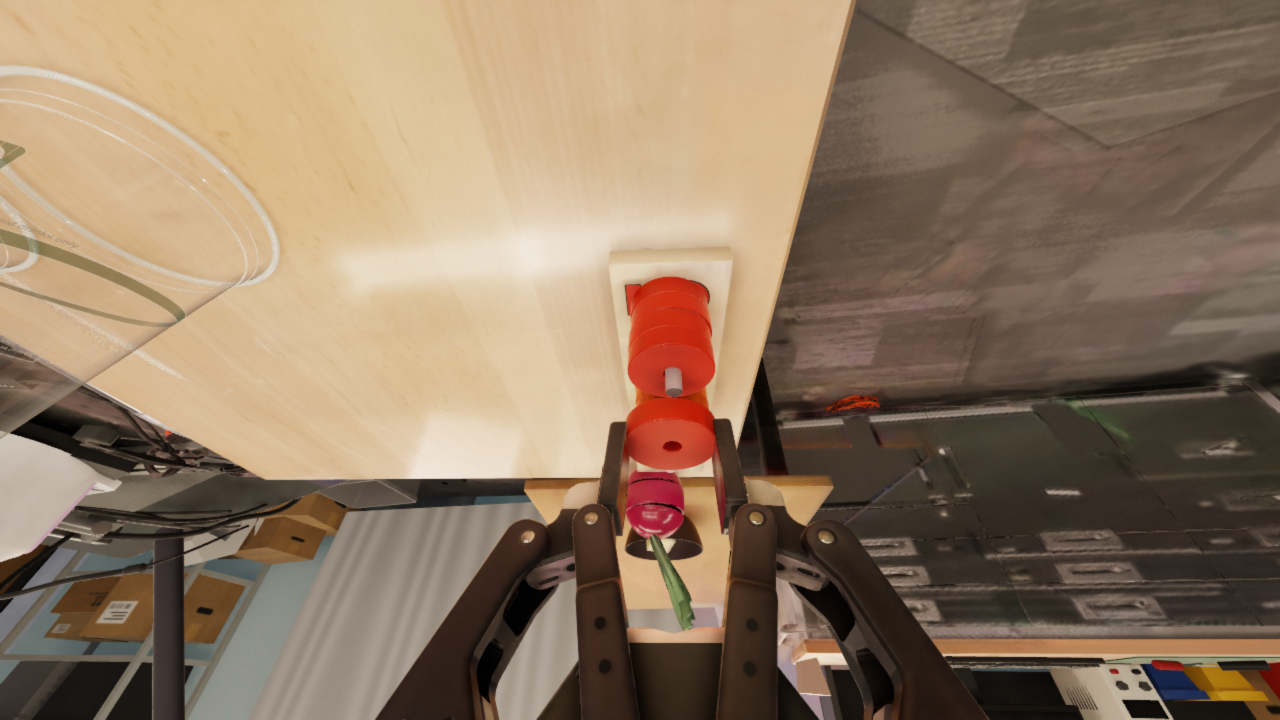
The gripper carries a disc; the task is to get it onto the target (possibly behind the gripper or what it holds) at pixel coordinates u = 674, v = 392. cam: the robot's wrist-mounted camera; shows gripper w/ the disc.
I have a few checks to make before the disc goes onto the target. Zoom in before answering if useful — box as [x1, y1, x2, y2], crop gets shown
[600, 360, 750, 510]
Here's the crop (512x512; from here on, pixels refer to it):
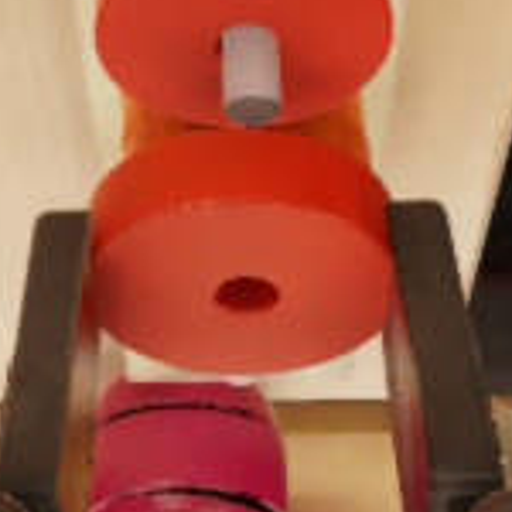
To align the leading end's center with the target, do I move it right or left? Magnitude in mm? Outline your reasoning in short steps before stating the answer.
Leading end at [240, 222], target at [253, 112]
Gap along the axis ≈ 9.2 mm
Pushed straight on, it lands at [237, 158]
Its miss has a component of 17.1 px left
Scale that way ≈ 8.25 px/mm
Offset = 17.1 / 8.25 = 2.1 mm
So: 2.1 mm right
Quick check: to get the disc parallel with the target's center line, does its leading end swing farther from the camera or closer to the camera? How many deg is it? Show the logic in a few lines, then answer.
If it were straight, the disc would be seen about 59° from end-on
It's seen about 55° from end-on
Its tail end leans 59 - 55 = 4° closer to the camera, so its leading end points farther from the camera
So: 4° closer
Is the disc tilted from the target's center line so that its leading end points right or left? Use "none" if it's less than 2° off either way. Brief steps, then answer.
Leading end at [240, 222]
10 mm back along its center line: [241, 294]
If it were straight, that would be at [242, 297]
The difference has a component of 1.1 px left
At about 8.69 px/mm, that's 1.1 / 8.69 = 0.1 mm
Its tail end leans asin(0.1 / 10) = 1° that way, so its leading end points right
So: none
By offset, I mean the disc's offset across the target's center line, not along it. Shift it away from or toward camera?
Toward
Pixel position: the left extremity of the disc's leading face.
[87, 224]
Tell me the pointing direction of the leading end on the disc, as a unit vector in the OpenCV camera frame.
[0.04, -0.72, 0.70]
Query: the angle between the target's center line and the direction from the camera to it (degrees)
55
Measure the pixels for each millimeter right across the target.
8.4
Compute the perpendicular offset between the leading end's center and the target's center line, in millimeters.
10.0
